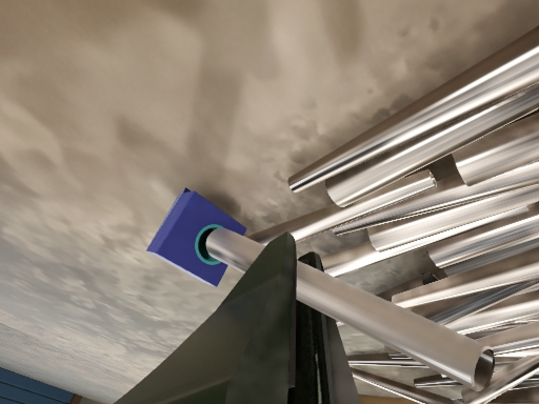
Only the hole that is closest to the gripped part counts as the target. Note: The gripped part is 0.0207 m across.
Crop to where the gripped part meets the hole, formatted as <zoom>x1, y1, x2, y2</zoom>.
<zoom>160, 160, 290, 290</zoom>
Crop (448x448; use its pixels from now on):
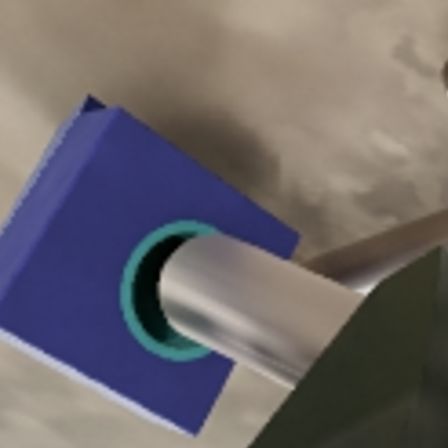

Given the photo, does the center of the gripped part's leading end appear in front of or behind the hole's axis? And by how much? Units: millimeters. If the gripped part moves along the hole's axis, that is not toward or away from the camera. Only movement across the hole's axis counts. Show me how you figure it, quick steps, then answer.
Leading end at (210, 286), hole at (186, 290)
Gap along the axis ≈ 2.7 mm
Pushed straight in, it lands at (203, 285)
Its miss has a component of 16.3 px away from the viewer
Scale that way ≈ 4.68 px/mm
Offset = 16.3 / 4.68 = 3.5 mm
So: 3.5 mm behind

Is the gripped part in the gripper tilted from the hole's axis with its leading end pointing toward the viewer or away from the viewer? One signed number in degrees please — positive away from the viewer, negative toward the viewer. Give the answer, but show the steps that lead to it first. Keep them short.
Leading end at (210, 286)
30 mm back along its center line: (278, 318)
If it were straight, that would be at (294, 294)
The difference has a component of 11.4 px toward the viewer
At about 5.05 px/mm, that's 11.4 / 5.05 = 2.3 mm
Its tail end leans asin(2.3 / 30) = 4° that way, so its leading end points away from the viewer
So: 4

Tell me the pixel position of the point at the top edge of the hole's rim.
(194, 232)

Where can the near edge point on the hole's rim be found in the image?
(132, 284)
